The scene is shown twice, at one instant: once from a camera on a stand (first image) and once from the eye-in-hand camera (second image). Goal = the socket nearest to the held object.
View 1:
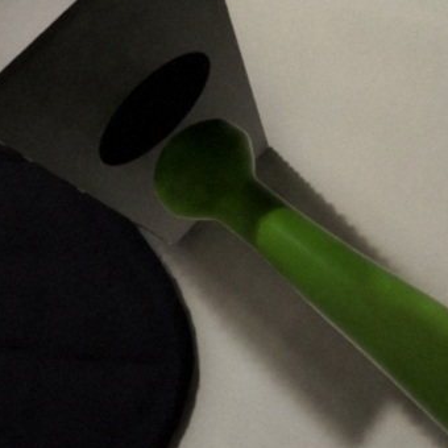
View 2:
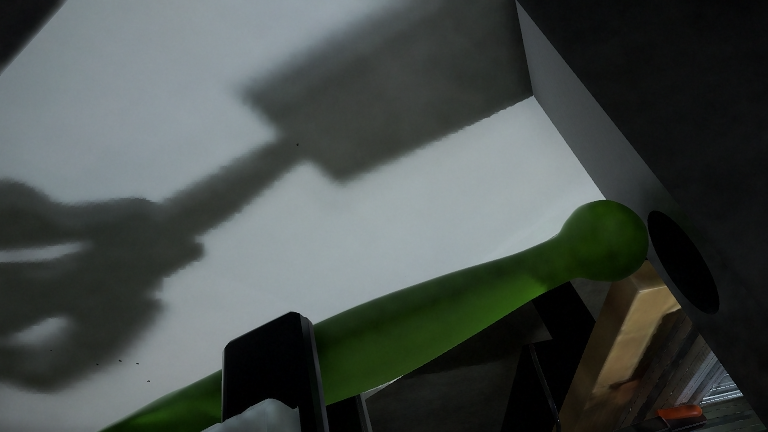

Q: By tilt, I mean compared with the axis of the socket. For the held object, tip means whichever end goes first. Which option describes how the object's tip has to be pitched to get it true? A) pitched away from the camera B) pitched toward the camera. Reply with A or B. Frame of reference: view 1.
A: A

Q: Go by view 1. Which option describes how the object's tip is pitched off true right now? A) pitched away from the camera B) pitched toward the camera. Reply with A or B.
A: B

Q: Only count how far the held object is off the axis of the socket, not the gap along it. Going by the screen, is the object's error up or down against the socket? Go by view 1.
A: The error is down on the screen.

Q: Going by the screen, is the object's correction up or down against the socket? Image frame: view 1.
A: The correction is up on the screen.

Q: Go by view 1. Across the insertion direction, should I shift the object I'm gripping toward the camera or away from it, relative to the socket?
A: I should shift it toward the camera.

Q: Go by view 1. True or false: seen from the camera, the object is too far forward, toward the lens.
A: False
